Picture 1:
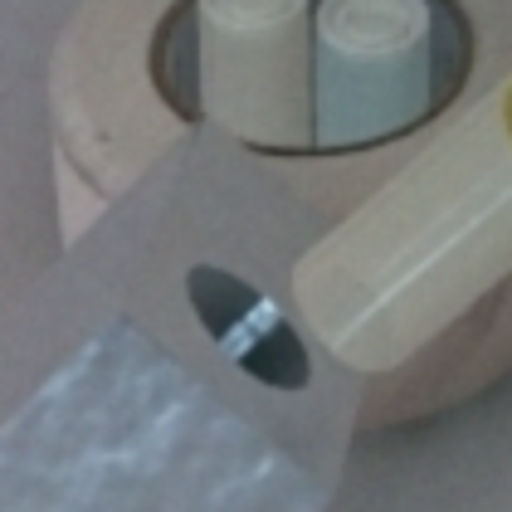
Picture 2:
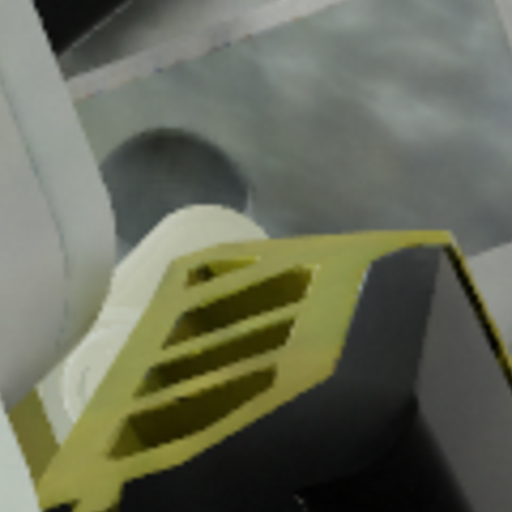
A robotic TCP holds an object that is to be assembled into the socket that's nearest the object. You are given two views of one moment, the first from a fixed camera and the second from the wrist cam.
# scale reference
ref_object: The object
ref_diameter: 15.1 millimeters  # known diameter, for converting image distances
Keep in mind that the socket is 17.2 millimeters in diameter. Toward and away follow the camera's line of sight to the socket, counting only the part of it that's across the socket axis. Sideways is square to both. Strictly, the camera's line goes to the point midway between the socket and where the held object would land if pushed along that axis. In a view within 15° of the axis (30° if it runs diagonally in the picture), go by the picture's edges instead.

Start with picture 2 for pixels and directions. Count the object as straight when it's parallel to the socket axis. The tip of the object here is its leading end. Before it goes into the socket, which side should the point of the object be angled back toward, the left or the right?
It should be angled back toward the left.
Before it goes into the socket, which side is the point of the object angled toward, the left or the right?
It's angled toward the right.
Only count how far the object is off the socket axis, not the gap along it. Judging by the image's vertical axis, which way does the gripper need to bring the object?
Up
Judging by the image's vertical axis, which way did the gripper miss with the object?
Down
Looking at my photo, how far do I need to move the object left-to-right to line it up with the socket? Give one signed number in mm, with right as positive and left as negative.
-4.2 mm
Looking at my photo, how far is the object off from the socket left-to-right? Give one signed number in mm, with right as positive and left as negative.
+4.2 mm
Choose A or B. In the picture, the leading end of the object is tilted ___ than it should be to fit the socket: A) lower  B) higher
B
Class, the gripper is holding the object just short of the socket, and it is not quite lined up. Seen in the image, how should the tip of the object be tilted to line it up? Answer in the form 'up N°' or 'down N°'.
down 3°
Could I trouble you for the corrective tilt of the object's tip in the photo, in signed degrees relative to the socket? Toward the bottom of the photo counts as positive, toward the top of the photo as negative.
+3°
